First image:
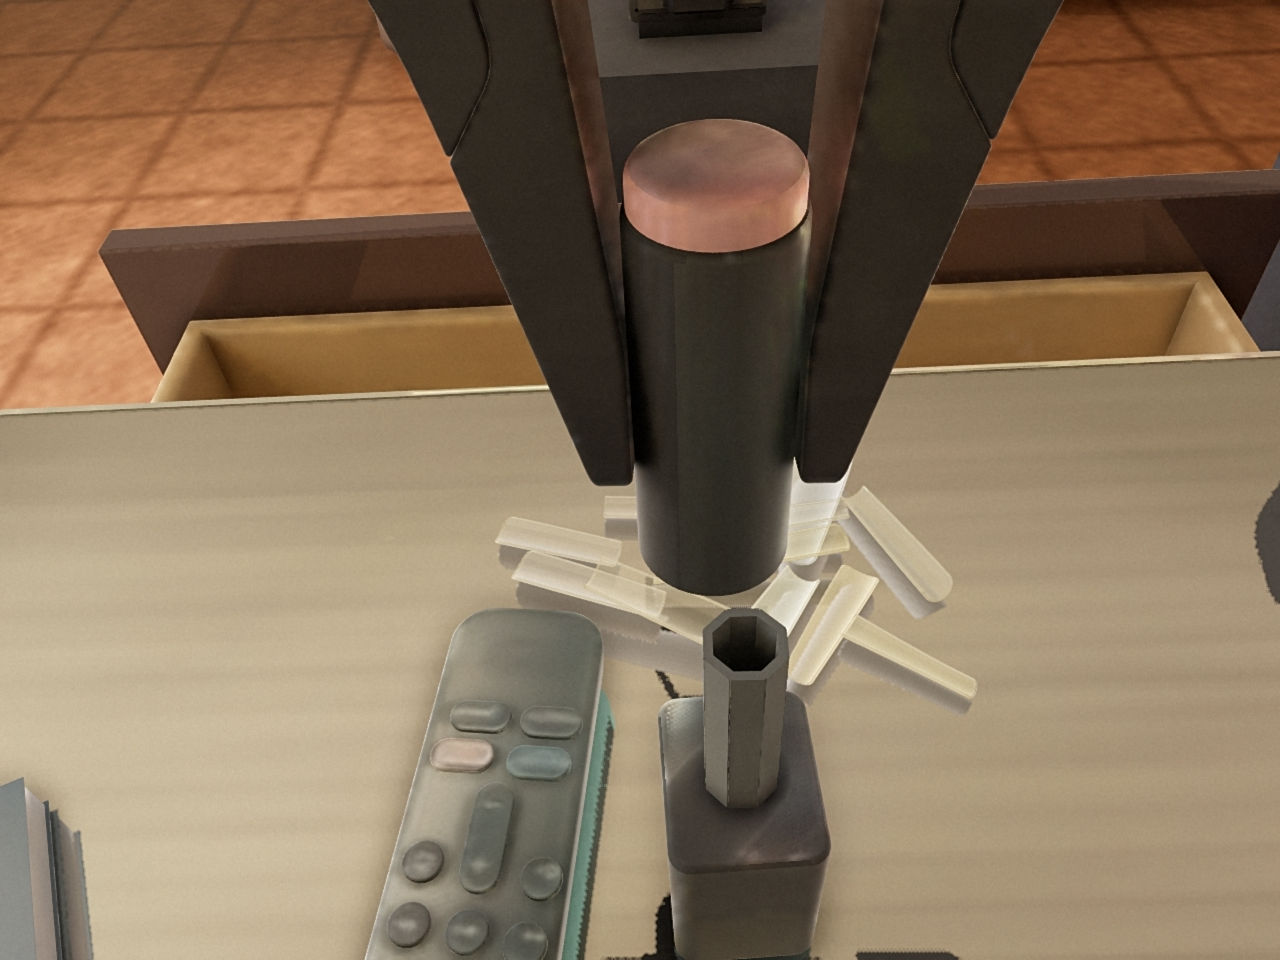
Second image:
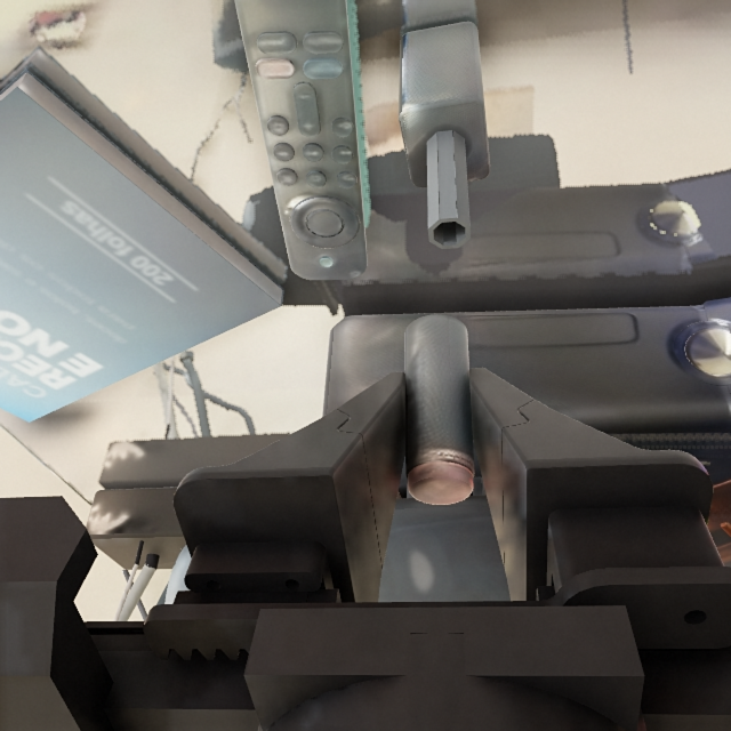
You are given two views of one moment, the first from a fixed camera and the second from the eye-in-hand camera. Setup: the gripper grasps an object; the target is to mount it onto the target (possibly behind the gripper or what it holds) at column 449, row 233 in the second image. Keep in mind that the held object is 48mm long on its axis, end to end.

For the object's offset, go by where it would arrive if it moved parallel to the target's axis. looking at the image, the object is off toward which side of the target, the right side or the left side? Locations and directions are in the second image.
the left side
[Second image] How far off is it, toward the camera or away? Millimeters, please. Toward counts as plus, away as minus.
-7 mm
